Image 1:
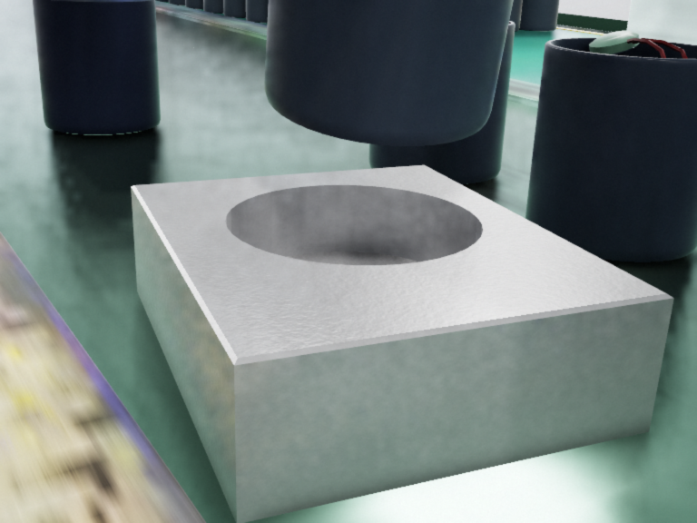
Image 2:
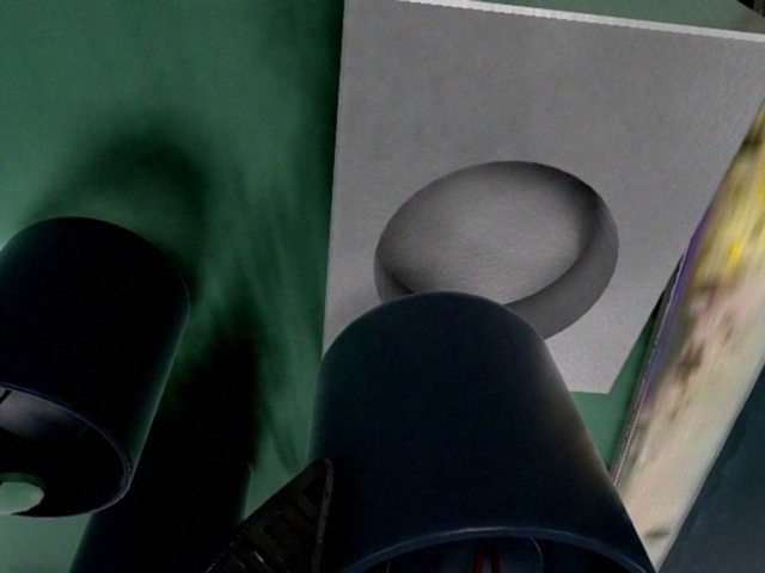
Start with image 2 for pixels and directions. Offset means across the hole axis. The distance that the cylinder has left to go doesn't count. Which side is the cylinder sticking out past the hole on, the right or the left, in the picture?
left

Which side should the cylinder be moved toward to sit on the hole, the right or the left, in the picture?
right

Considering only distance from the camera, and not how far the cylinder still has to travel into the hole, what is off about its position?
It is too far from the camera

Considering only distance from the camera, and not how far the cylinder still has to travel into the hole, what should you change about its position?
Move it closer to the camera

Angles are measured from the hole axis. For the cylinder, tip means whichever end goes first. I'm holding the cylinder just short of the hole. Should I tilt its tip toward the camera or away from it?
Toward the camera.

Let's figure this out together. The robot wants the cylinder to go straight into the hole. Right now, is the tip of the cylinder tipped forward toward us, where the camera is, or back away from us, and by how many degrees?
Back away from us, 11 degrees.

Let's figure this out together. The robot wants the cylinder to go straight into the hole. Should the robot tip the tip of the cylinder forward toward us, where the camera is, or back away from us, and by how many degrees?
Forward toward us, 11 degrees.

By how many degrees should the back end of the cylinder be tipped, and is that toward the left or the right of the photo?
4°, toward the left.
